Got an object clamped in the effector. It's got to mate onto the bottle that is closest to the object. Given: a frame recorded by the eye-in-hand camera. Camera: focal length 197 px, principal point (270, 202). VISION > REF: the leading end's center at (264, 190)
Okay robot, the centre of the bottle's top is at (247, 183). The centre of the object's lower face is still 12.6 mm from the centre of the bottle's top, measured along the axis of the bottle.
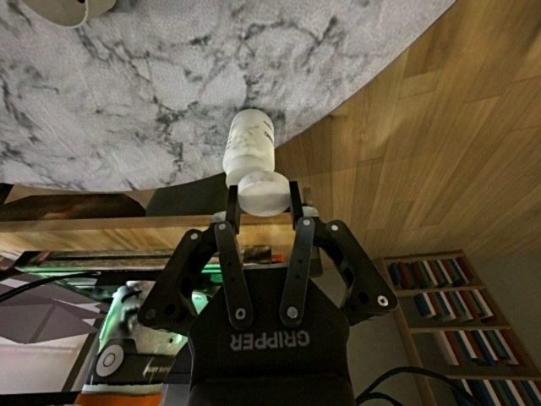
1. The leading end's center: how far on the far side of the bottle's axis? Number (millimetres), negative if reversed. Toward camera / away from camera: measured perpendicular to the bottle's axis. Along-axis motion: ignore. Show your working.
Leading end at (264, 190), bottle at (247, 183)
Gap along the axis ≈ 12.6 mm
Pushed straight on, it lands at (264, 180)
Its miss has a component of 4.9 px closer to the camera
Scale that way ≈ 0.75 px/mm
Offset = 4.9 / 0.75 = 6.5 mm
Final answer: -6.5
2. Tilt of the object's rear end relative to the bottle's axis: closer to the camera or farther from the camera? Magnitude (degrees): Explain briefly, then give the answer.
If it were straight, the object would be seen about 48° from end-on
It's seen about 48° from end-on
Its rear end leans 48 - 48 = 0°
Final answer: 0°
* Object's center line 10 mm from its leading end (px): (264, 198)
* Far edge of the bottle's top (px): (247, 197)
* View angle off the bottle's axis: 47°
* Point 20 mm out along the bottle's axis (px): (245, 200)
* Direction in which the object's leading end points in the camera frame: [-0.03, -0.78, 0.62]
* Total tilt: 1°
